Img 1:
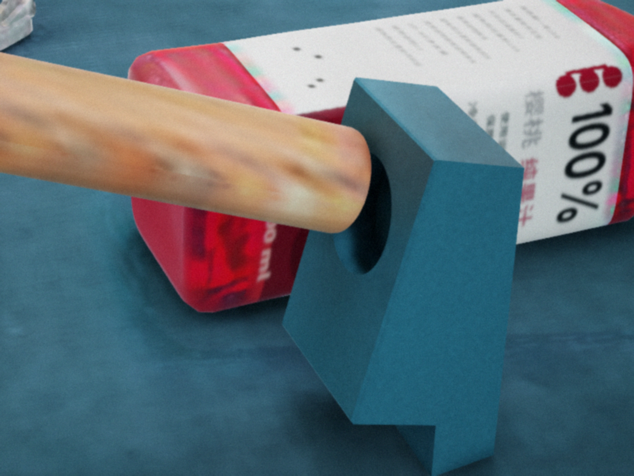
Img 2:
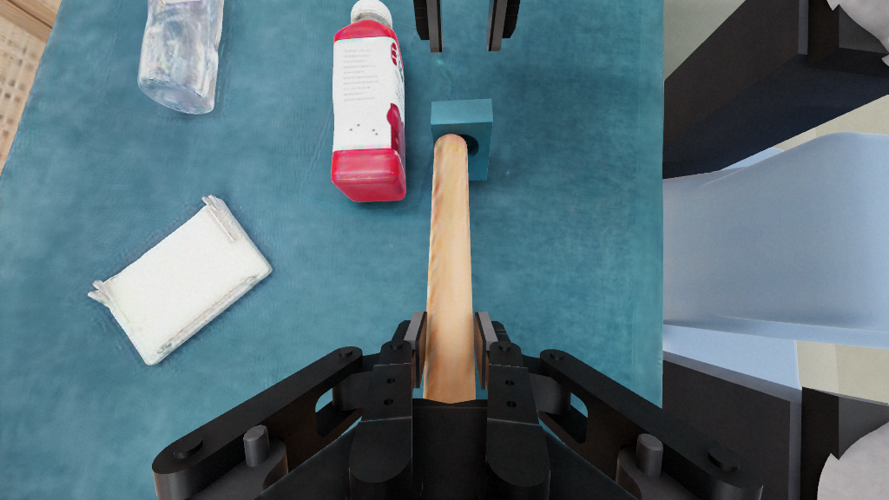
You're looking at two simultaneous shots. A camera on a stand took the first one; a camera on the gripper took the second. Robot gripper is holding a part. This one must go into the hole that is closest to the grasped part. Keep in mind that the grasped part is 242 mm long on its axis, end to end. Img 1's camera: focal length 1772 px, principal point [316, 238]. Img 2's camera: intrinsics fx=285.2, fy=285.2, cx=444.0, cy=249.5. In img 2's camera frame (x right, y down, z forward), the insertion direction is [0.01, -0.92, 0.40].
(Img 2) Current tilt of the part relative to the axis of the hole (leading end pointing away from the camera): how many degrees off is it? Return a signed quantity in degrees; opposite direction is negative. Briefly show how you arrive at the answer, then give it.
If it were straight, the part would be seen about 47° from end-on
It's seen about 40° from end-on
Its back end leans 47 - 40 = 7° nearer to the camera, so its leading end points further from the camera
Answer: 7
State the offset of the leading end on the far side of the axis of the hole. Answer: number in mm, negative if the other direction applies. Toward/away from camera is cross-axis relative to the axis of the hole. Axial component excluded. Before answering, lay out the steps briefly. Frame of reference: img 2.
Img 2: leading end at [450, 146], hole at [460, 148]
Img 1: leading end at [344, 181], hole at [360, 213]
Let g be the gap along the axis, d the offset away from img 2's camera, and s the offset to the right in img 2
s ≈ -8.1 mm
In img 2 it looks -1.3 mm out along the axis: 0.73 g + 0.68 d + 0.02 s = -1.3
In img 1 it looks -7.3 mm across the axis (down is positive): 0.89 d + 0.45 s = -7.3
Solving: g = 2.3 mm, d = -4.1 mm
Answer: -4.1
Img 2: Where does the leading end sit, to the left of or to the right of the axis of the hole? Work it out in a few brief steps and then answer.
Leading end at [450, 146], hole at [460, 148]
Gap along the axis ≈ 2.2 mm
Pushed straight in, it lands at [450, 144]
Its miss has a component of 10.0 px to the left
Scale that way ≈ 1.23 px/mm
Offset = 10.0 / 1.23 = 8.1 mm
Answer: left
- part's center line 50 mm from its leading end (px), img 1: [157, 144]
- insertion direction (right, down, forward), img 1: [0.89, 0.06, 0.46]
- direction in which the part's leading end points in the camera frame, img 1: [0.85, 0.15, 0.50]
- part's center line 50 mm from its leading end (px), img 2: [450, 194]
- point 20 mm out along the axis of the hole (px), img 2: [461, 167]
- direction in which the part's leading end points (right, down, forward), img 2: [0.01, -0.87, 0.50]
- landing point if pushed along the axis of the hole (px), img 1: [352, 182]
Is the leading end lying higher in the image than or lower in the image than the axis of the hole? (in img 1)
higher
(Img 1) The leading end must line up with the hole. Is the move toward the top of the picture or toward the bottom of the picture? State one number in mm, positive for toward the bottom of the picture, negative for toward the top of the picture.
7.3
